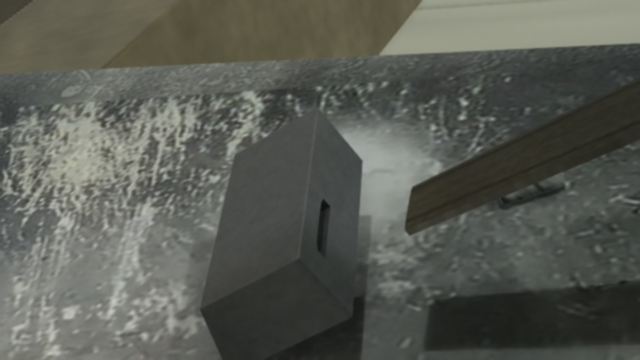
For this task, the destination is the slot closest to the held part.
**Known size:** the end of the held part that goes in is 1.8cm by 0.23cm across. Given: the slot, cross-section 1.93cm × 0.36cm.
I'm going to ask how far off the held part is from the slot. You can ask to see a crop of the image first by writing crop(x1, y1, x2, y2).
crop(270, 0, 630, 360)
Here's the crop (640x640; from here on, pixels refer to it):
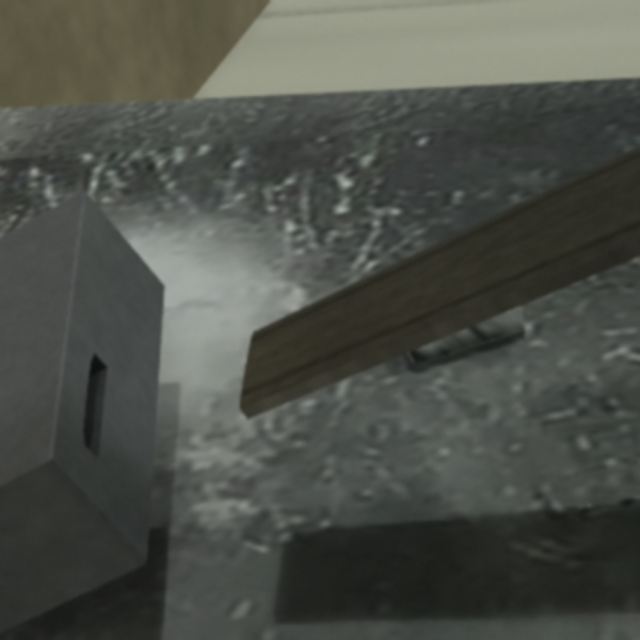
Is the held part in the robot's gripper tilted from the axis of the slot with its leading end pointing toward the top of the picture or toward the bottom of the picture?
up
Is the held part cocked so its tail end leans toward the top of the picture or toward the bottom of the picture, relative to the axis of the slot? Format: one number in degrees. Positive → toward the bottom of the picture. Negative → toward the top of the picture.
2
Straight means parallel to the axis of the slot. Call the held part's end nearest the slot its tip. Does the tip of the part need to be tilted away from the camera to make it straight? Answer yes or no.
no
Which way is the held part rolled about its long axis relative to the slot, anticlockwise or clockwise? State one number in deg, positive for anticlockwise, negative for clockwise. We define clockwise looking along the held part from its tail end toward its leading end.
-6
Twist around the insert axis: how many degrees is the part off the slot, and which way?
6°, clockwise
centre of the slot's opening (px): x=94, y=403
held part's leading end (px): x=249, y=373
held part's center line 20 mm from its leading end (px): x=386, y=310
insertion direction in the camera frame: [-0.81, 0.44, 0.40]
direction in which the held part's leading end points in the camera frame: [-0.81, 0.40, 0.44]
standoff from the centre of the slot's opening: 22 mm
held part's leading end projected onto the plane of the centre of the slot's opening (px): x=112, y=442
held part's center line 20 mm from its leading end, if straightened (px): x=385, y=304
